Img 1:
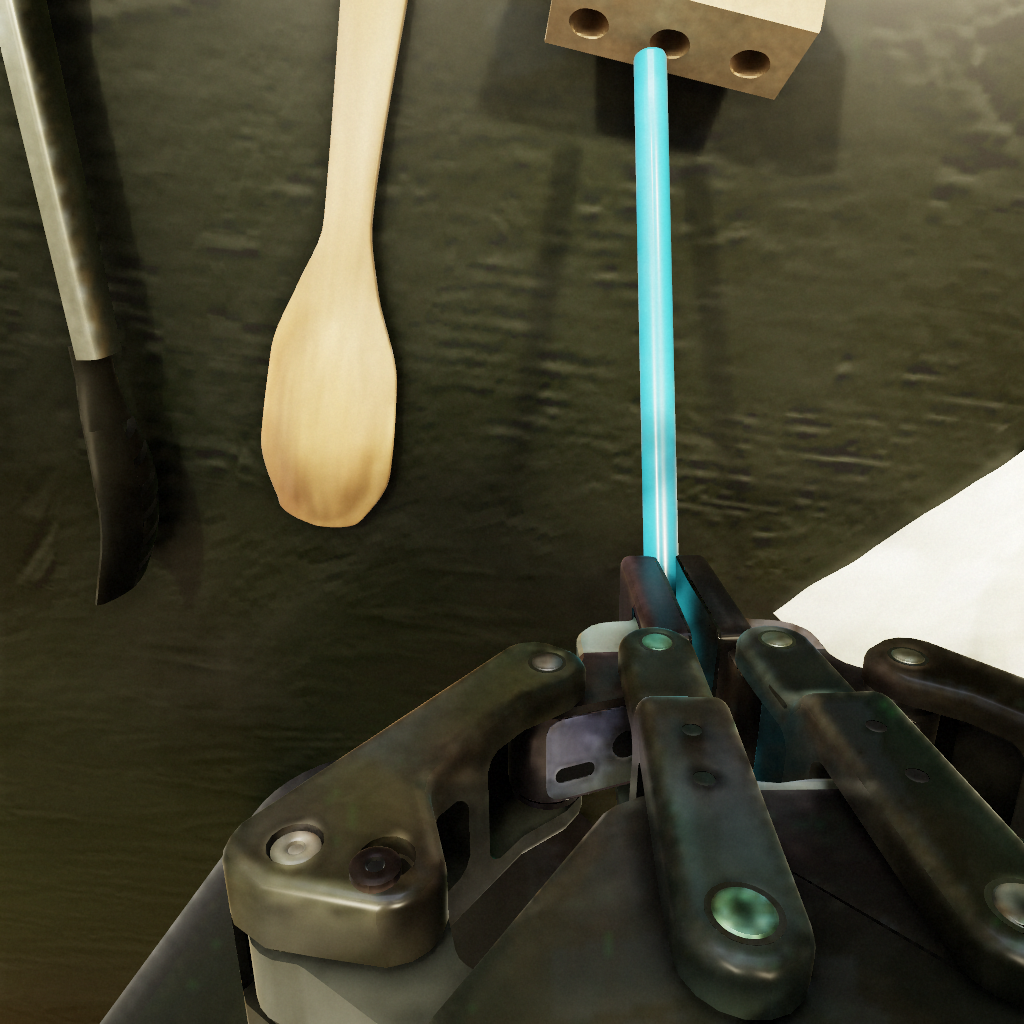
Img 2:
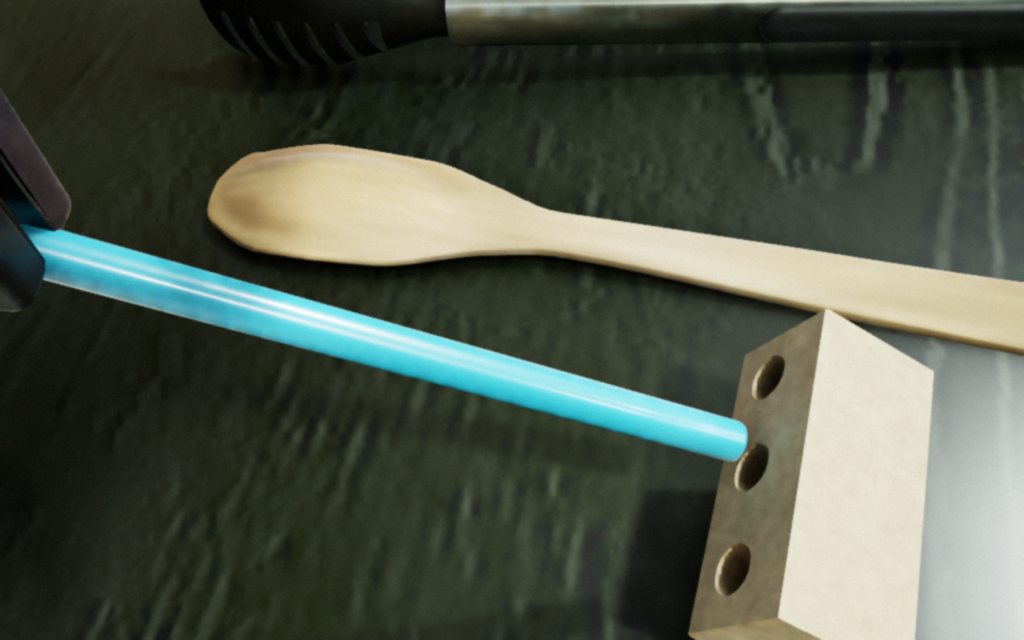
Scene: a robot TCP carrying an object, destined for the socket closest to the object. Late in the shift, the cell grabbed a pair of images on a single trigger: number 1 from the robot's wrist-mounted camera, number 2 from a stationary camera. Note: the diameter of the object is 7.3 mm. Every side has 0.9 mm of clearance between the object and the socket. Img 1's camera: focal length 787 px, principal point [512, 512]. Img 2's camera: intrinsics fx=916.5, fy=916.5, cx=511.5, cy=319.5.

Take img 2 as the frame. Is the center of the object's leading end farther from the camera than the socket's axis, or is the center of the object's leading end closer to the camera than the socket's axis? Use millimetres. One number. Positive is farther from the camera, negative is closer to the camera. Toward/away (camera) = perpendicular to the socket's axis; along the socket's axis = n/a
2.8
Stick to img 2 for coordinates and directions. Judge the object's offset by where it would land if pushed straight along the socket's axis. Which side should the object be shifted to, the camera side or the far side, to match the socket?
The camera side, 2.8 mm.
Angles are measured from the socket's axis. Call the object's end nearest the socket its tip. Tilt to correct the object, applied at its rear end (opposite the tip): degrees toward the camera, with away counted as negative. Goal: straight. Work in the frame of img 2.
-5°
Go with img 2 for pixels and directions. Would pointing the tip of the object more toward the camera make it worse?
No
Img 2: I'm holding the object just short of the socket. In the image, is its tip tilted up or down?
Up
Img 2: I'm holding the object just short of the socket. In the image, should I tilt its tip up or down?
Down
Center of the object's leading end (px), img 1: [650, 55]
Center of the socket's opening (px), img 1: [669, 44]
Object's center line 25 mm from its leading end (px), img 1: [652, 163]
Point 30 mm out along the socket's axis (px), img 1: [644, 169]
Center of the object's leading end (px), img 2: [737, 442]
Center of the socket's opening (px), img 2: [751, 467]
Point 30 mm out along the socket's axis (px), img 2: [603, 388]
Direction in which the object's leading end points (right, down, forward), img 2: [0.92, 0.27, 0.30]
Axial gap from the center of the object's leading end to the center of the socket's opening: 2.9 mm
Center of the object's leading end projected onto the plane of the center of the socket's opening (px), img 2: [751, 449]
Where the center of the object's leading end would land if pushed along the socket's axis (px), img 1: [652, 43]
